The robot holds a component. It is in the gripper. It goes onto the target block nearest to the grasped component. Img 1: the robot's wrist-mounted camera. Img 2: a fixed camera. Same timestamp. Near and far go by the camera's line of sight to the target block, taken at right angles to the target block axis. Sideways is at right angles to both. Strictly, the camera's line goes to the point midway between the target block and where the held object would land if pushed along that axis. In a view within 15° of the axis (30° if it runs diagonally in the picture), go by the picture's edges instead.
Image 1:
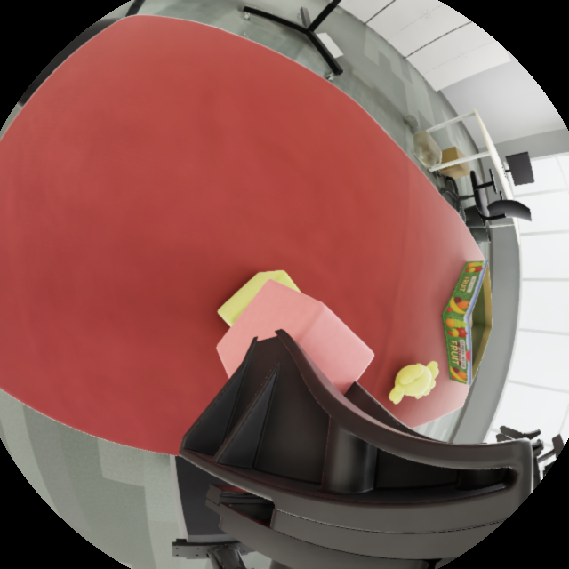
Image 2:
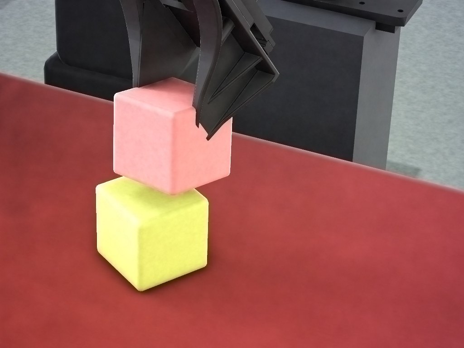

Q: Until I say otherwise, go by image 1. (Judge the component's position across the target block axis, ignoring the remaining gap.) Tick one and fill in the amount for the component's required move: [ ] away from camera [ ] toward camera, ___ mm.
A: Away from camera, 9.5 mm
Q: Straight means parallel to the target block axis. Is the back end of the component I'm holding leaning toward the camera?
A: No.
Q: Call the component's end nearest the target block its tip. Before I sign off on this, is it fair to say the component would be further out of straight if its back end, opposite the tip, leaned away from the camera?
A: Yes
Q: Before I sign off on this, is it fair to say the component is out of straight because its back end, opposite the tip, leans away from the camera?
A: Yes
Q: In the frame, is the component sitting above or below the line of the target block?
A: Below
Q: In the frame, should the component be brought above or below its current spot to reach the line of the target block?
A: Above
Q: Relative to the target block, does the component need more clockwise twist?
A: Yes.
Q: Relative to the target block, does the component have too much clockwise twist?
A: No.
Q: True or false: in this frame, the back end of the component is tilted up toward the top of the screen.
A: False
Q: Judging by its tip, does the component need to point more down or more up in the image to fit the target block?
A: down
